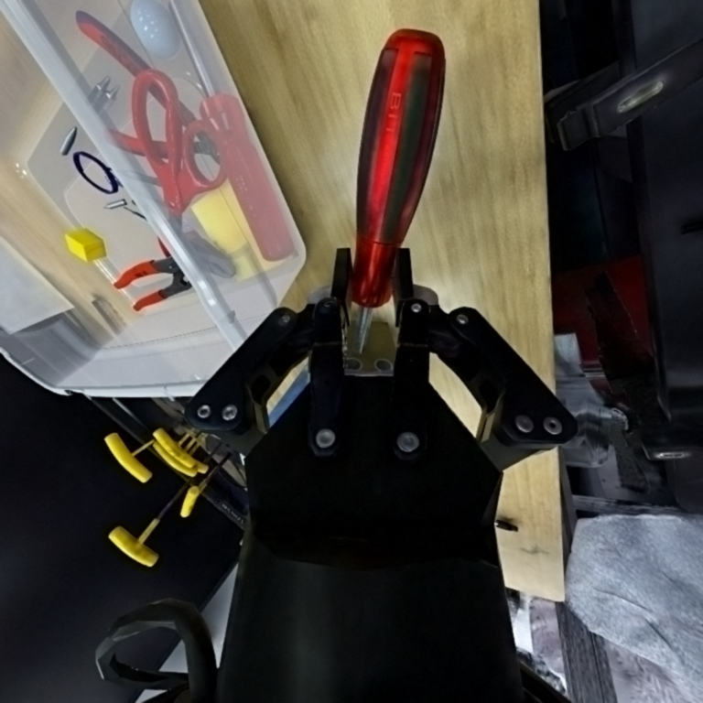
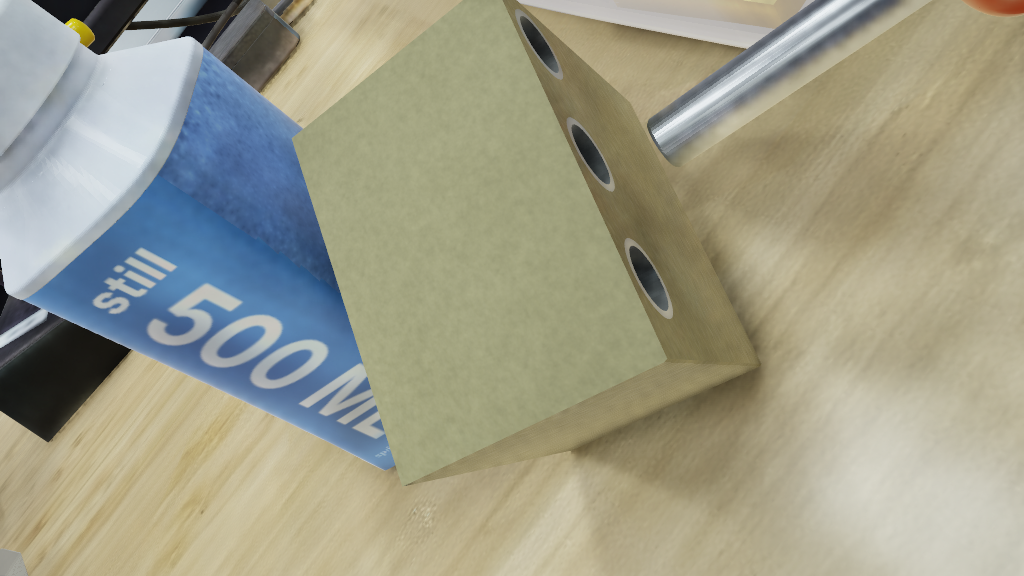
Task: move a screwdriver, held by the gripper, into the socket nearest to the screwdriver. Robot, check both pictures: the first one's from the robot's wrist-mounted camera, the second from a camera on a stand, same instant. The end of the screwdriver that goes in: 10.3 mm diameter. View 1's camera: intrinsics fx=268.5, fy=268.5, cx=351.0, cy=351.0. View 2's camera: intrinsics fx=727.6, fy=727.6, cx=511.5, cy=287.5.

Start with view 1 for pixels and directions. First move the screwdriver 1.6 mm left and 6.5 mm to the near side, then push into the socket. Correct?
No. Tilt the screwdriver's back end 4 deg to the far side, pivoting on its leading end. Then make that move, and push it straight in.
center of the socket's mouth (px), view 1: (353, 364)
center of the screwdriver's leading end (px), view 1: (358, 349)
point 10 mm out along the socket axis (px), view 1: (354, 355)
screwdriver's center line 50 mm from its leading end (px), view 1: (368, 297)
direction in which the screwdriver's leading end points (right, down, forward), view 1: [-0.11, 0.68, 0.72]
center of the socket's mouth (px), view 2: (591, 154)
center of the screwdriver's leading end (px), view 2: (662, 144)
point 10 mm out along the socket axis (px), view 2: (639, 123)
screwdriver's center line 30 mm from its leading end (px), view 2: (820, 35)
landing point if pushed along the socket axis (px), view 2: (610, 176)
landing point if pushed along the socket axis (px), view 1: (356, 359)
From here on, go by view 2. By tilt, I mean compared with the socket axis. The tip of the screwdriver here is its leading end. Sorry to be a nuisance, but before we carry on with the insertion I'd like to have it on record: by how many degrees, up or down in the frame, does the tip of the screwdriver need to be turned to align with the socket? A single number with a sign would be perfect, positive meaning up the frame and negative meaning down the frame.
+3°
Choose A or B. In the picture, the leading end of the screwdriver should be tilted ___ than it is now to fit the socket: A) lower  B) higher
B
